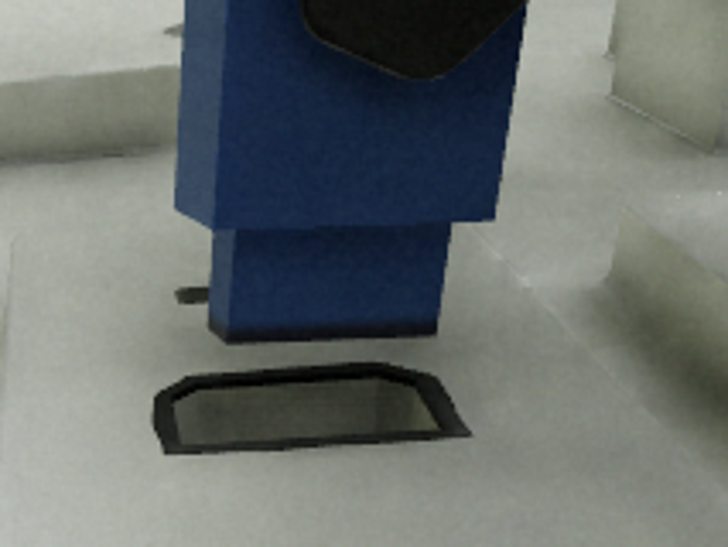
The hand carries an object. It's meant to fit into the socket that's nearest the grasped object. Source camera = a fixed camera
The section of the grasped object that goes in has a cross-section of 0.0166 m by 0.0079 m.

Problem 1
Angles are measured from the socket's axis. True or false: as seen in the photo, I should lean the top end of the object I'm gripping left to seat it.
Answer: True
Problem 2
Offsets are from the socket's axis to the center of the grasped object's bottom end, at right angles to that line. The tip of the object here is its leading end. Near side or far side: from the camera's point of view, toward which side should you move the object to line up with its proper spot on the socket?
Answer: Near side
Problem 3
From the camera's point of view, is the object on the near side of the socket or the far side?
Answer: The far side.
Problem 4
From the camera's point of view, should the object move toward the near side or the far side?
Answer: Toward the near side.
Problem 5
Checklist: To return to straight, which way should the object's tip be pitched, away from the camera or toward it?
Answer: The tip should be pitched 9° away from the camera.
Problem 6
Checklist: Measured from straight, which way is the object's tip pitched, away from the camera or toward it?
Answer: The tip is pitched 9° toward the camera.
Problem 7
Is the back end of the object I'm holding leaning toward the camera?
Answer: No.
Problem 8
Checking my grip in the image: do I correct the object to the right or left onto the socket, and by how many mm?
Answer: Left, 0.9 mm
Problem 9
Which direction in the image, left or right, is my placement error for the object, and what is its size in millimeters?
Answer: Right, 0.9 mm
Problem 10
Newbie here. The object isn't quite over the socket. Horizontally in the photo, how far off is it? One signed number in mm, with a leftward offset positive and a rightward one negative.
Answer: -0.9 mm
